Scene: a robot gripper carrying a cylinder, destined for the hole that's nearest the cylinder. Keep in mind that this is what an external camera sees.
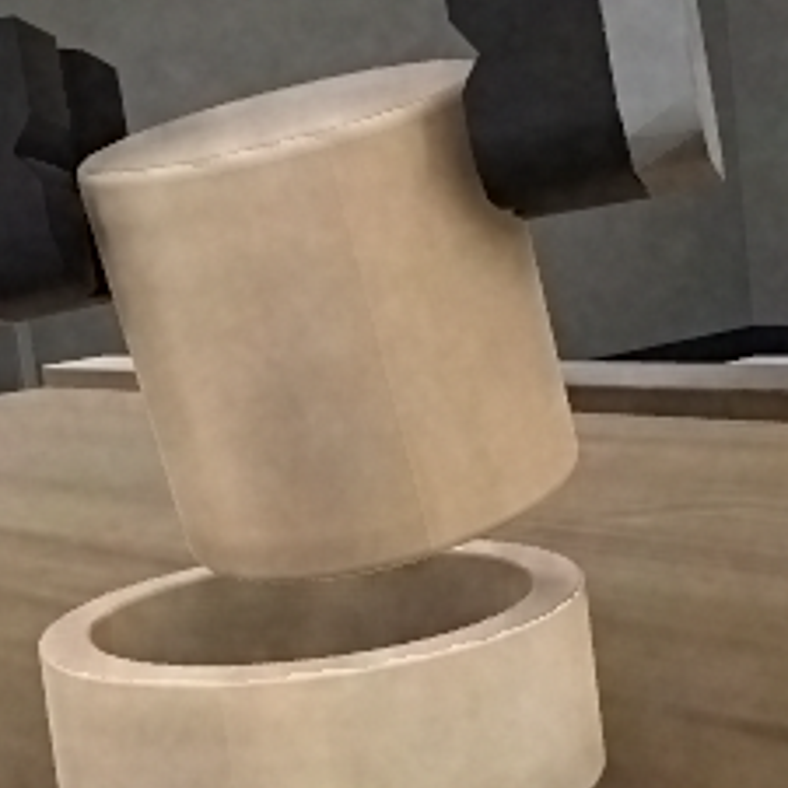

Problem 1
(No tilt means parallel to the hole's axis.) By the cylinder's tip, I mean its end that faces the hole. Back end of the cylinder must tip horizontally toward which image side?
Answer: Right
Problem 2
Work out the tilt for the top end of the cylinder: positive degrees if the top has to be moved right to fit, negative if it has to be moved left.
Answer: +8°
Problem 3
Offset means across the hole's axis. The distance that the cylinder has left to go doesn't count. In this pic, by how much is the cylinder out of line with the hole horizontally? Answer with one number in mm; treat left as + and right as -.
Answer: -6.1 mm
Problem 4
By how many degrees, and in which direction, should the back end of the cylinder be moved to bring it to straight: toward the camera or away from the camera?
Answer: 9°, away from the camera
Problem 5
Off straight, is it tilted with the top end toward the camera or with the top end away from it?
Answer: Top toward
